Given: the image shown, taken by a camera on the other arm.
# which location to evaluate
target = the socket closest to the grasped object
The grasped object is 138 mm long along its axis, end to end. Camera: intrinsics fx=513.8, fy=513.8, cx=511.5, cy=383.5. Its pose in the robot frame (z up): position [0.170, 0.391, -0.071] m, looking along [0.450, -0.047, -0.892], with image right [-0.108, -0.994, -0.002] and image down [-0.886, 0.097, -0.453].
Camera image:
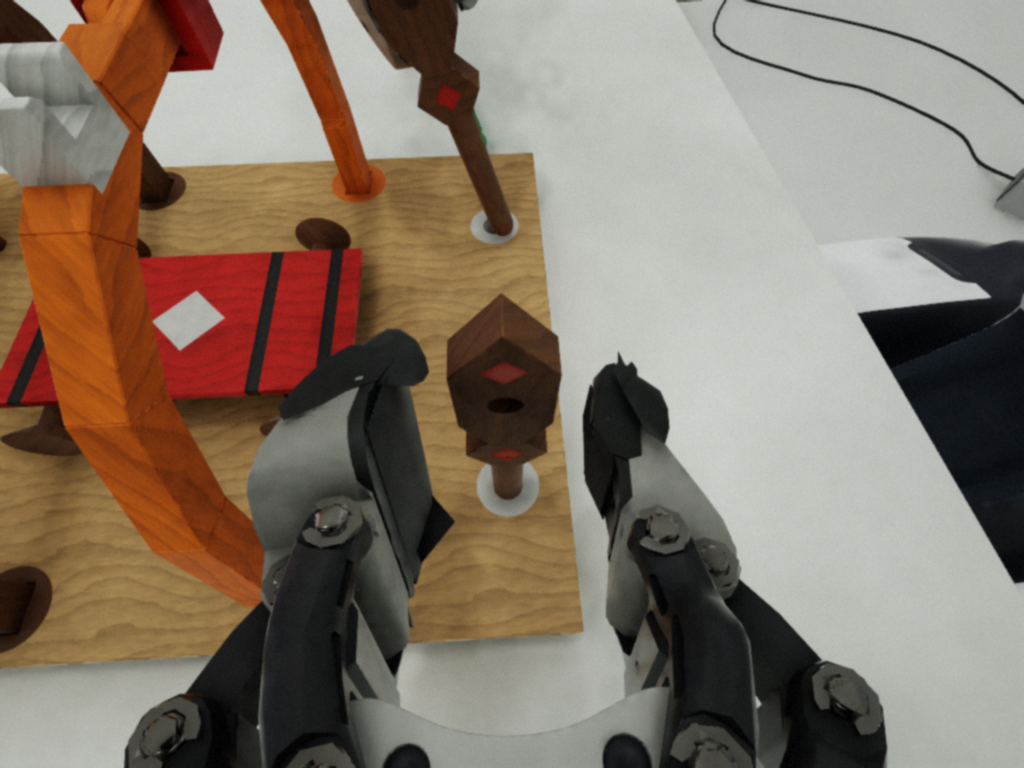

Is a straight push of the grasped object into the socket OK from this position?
Not yet. Swing the grasped object's back end 15° to the right, pivoting on its lower end. Move the grasped object 4.8 mm to the left and 6.1 mm further from the camera. Then slide it straight in.
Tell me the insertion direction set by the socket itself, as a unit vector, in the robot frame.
[0.00, 0.00, -1.00]
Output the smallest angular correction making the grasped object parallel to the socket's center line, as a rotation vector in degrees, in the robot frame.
[15, -1, 0]
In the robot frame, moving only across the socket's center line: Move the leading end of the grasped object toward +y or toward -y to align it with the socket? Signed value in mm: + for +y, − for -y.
4.4
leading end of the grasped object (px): (504, 229)
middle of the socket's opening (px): (494, 225)
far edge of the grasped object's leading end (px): (504, 222)
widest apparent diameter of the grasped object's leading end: 20 px
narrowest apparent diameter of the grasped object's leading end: 14 px
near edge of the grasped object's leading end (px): (504, 237)
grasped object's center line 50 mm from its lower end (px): (470, 144)
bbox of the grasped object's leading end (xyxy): [495, 222, 513, 237]
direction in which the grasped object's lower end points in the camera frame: [0.26, 0.43, 0.86]
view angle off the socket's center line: 44°
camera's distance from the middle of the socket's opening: 26.8 cm
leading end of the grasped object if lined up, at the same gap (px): (494, 220)
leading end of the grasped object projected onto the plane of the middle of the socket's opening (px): (504, 234)
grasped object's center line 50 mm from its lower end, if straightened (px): (502, 139)
